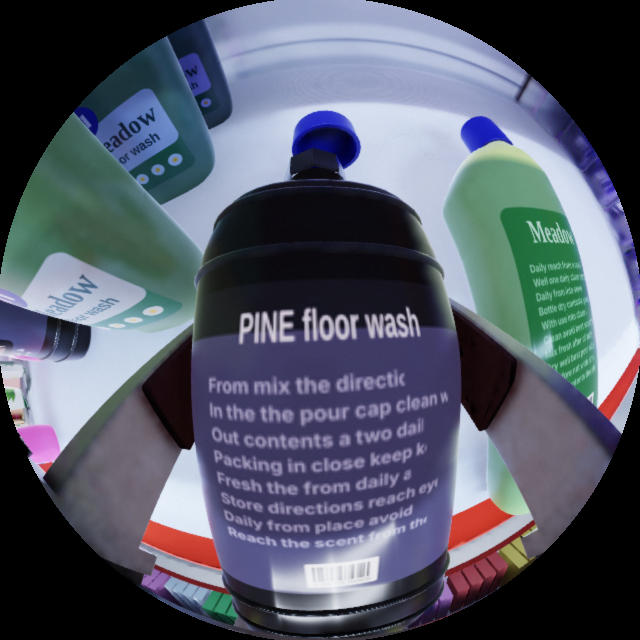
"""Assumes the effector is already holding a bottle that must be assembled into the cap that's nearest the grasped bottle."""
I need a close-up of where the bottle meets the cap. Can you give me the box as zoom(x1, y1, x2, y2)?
zoom(200, 90, 520, 410)
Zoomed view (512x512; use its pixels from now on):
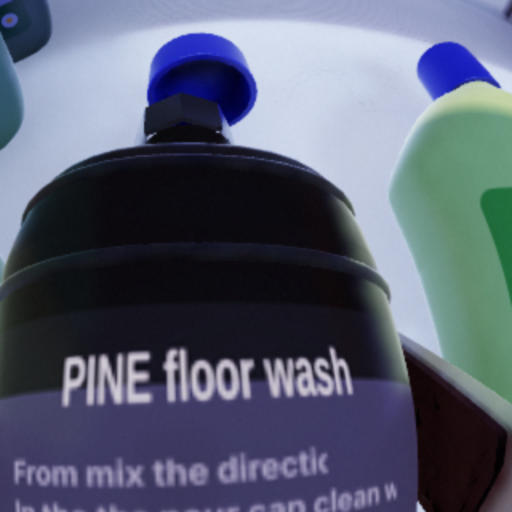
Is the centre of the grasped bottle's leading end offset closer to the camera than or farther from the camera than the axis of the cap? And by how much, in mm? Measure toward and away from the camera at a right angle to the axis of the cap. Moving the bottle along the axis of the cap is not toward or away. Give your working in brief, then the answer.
Leading end at (183, 131), cap at (202, 97)
Gap along the axis ≈ 10.8 mm
Pushed straight in, it lands at (181, 109)
Its miss has a component of 9.9 px farther from the camera
Scale that way ≈ 2.39 px/mm
Offset = 9.9 / 2.39 = 4.1 mm
So: farther, 4.1 mm
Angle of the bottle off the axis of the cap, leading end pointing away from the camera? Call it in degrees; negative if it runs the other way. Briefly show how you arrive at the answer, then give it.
Leading end at (183, 131)
50 mm back along its center line: (191, 269)
If it were straight, that would be at (195, 286)
The difference has a component of 14.4 px closer to the camera
At about 1.84 px/mm, that's 14.4 / 1.84 = 7.8 mm
Its tail end leans asin(7.8 / 50) = 9° that way, so its leading end points farther from the camera
So: 9
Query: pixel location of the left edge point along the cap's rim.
(153, 102)
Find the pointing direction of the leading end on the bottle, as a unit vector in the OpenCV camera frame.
[-0.05, -0.95, 0.31]
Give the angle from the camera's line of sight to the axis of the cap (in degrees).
38°
